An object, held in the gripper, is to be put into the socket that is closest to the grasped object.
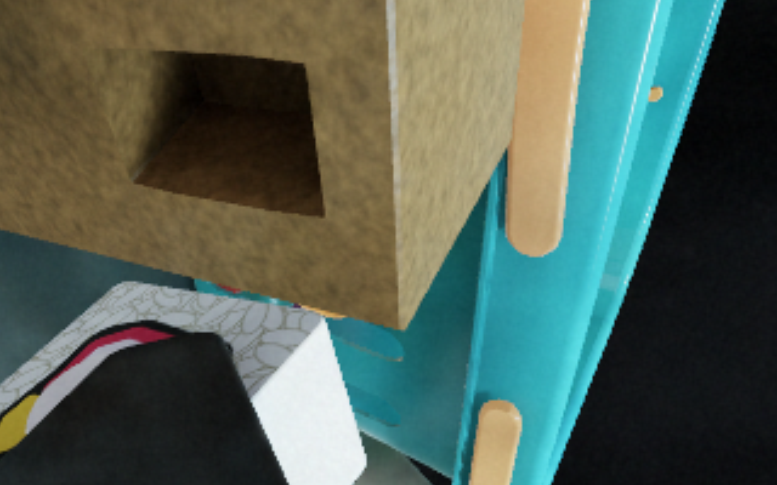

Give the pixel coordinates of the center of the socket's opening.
[203, 133]

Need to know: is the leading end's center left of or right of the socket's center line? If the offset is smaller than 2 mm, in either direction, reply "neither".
Right

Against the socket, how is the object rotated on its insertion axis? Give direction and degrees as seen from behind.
Anticlockwise 12.6°

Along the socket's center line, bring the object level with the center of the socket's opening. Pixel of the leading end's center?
[334, 223]

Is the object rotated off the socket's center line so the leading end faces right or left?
Right

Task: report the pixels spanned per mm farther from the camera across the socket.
5.3

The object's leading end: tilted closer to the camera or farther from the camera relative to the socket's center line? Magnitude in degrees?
1.0° farther

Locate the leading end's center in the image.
[240, 363]

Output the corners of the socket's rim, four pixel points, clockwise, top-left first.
[80, 45], [304, 58], [326, 221], [132, 185]
